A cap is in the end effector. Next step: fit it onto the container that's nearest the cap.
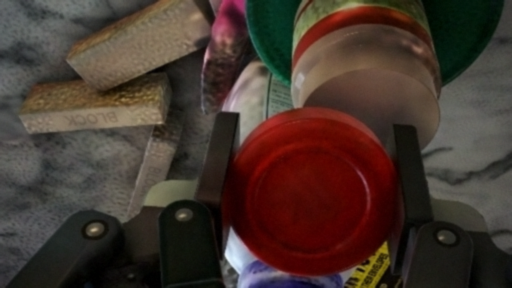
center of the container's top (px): [368, 123]
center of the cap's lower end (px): [310, 183]
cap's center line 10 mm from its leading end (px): [311, 198]
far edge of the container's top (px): [367, 171]
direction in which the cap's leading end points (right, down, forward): [0.07, -0.34, 0.94]
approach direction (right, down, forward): [0.07, -0.70, 0.71]
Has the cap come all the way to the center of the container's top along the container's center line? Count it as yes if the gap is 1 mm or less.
no
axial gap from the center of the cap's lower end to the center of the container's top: 17.9 mm
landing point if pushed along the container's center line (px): [311, 137]
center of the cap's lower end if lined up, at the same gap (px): [372, 169]
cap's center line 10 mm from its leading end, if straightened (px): [310, 211]
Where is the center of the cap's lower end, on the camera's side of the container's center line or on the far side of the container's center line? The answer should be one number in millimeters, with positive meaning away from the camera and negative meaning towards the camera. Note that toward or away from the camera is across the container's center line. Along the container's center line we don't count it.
4.6
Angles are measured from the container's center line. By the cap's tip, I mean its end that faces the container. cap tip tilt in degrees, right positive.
-2.8
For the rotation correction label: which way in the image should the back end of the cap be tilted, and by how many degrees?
Left, 2.8°
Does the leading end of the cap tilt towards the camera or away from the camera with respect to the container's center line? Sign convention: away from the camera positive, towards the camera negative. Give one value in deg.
24.5
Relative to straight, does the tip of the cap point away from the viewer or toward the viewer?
away
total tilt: 24.7°
